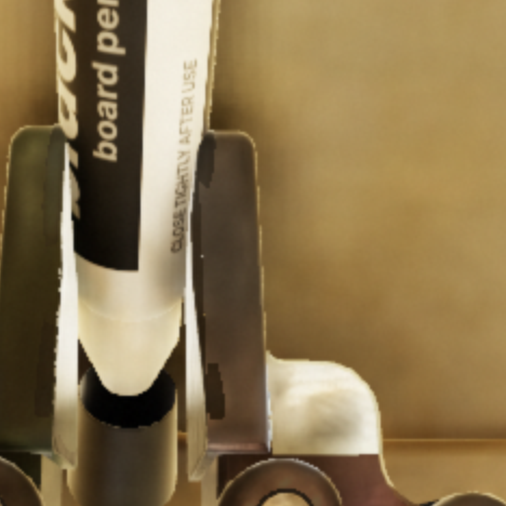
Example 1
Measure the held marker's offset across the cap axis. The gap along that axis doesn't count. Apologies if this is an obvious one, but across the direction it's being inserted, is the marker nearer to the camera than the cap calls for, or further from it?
further
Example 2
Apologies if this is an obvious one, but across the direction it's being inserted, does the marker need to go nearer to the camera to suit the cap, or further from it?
nearer
